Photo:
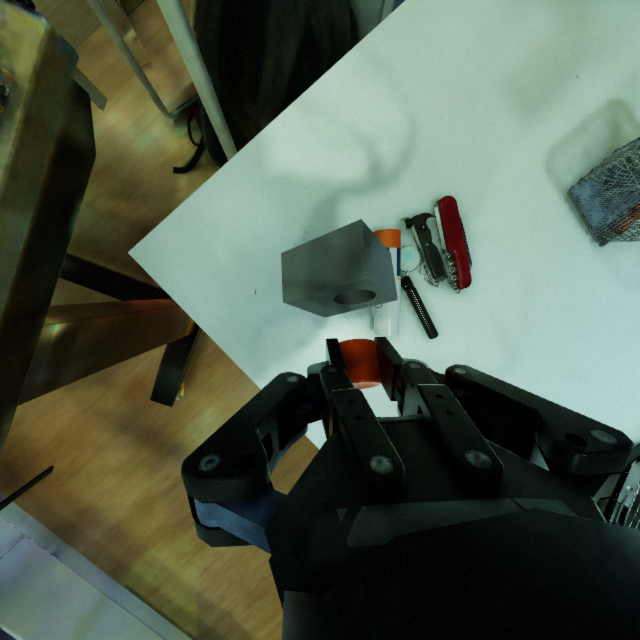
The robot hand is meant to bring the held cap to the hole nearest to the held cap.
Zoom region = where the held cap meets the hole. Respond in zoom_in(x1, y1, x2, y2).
zoom_in(260, 270, 400, 410)
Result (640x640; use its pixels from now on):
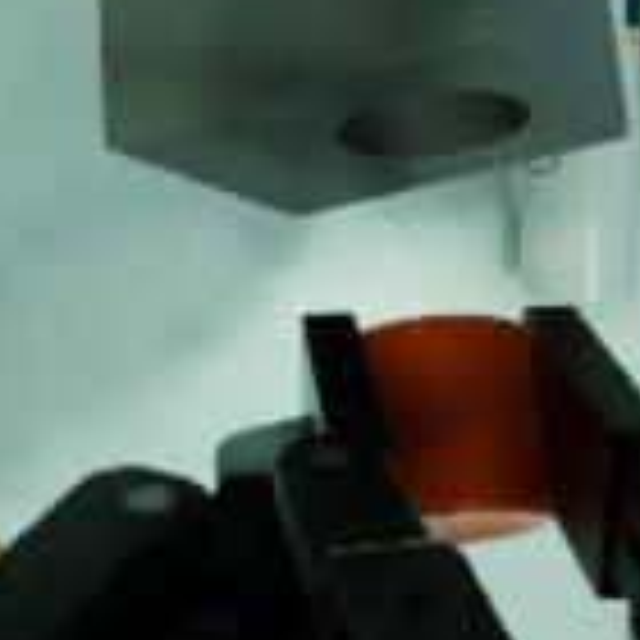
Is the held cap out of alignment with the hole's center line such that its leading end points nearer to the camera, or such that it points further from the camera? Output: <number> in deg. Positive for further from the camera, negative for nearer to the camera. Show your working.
If it were straight, the held cap would be seen about 81° from end-on
It's seen about 73° from end-on
Its back end leans 81 - 73 = 8° nearer to the camera, so its leading end points further from the camera
=> 8
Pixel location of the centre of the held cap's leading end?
[431, 346]
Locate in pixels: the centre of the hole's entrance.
[432, 126]
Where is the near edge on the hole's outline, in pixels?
[429, 92]
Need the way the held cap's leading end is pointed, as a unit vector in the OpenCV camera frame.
[-0.06, -0.92, 0.40]
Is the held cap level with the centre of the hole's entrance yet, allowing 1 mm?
No
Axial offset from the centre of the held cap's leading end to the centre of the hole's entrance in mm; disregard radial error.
32.1 mm
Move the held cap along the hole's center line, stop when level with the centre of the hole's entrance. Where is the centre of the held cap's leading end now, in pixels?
[408, 128]
